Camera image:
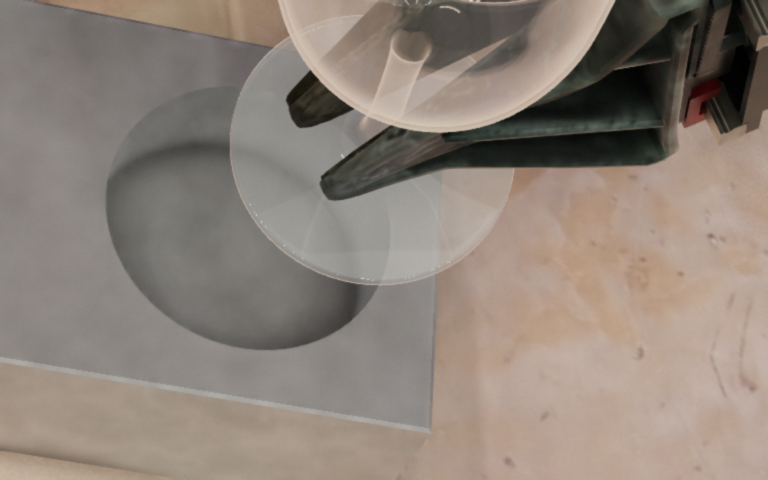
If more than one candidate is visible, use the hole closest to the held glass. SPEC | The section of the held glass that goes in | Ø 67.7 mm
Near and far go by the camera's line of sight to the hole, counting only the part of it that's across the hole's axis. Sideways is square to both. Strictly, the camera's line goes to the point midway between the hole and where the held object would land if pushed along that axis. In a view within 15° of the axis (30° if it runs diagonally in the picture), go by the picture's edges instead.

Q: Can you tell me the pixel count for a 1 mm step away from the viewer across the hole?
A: 3.7
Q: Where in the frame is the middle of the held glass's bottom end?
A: (372, 150)
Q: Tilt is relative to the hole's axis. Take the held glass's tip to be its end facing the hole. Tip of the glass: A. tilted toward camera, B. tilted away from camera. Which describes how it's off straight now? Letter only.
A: B
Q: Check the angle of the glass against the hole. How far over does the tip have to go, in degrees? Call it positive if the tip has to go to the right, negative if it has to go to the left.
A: -4°
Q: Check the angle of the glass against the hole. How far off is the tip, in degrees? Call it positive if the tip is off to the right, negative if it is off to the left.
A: +4°
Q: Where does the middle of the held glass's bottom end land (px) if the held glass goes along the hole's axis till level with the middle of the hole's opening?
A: (358, 172)
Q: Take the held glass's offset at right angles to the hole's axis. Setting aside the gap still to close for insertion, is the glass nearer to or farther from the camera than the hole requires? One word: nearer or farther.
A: farther
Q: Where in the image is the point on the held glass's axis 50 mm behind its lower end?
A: (402, 70)
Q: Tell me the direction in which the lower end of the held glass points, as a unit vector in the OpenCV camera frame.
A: [-0.14, 0.33, 0.94]
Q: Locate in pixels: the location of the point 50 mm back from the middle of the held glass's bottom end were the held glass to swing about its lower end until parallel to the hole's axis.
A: (436, 47)
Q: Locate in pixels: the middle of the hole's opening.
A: (249, 215)
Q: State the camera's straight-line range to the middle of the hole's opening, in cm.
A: 71.9 cm
